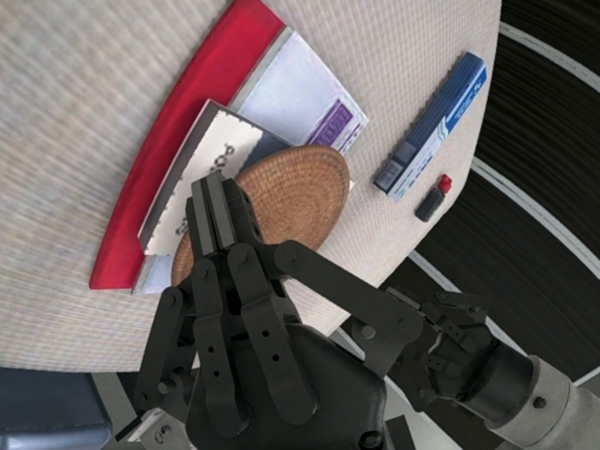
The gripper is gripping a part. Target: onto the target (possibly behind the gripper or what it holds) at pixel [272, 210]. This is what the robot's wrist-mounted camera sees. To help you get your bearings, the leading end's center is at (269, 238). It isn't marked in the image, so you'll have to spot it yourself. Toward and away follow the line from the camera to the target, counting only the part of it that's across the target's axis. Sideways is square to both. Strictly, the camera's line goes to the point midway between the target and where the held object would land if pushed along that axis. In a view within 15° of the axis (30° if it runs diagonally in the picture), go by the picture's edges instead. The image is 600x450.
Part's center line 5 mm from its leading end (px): (273, 242)
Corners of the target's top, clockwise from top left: (220, 108), (356, 182), (299, 259), (143, 255)
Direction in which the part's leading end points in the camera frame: [-0.65, -0.63, 0.42]
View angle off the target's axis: 56 degrees
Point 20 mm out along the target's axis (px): (289, 227)
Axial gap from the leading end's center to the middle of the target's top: 9.9 mm
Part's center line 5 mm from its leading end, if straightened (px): (273, 242)
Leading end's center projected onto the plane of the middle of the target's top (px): (262, 229)
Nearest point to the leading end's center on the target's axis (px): (281, 218)

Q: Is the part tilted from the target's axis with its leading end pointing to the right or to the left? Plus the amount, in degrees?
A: 1 degree left

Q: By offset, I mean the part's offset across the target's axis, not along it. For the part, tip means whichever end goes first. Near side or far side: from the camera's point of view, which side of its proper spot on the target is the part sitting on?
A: Far side

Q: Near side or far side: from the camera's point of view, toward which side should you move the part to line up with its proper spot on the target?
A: Near side

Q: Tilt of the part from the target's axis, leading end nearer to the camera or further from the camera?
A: Nearer
